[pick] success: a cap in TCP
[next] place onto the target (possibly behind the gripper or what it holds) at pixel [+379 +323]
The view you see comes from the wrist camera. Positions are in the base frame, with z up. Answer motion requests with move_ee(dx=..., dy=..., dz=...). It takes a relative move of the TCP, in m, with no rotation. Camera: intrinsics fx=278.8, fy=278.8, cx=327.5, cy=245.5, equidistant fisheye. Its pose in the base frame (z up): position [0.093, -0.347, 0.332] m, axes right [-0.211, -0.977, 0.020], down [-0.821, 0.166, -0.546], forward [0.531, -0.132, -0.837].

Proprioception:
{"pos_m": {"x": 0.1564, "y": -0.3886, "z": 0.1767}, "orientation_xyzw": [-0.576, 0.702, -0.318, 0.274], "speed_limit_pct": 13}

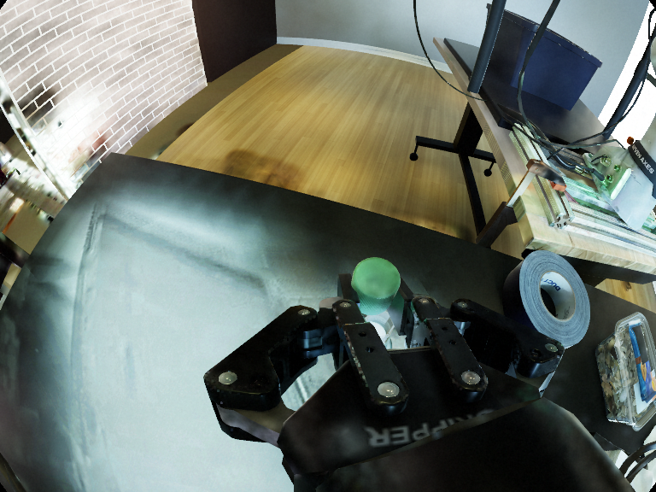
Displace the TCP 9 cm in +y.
move_ee(dx=0.0000, dy=0.0900, dz=0.0000)
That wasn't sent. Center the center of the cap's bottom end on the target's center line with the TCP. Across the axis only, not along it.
move_ee(dx=-0.0120, dy=-0.0062, dz=0.0000)
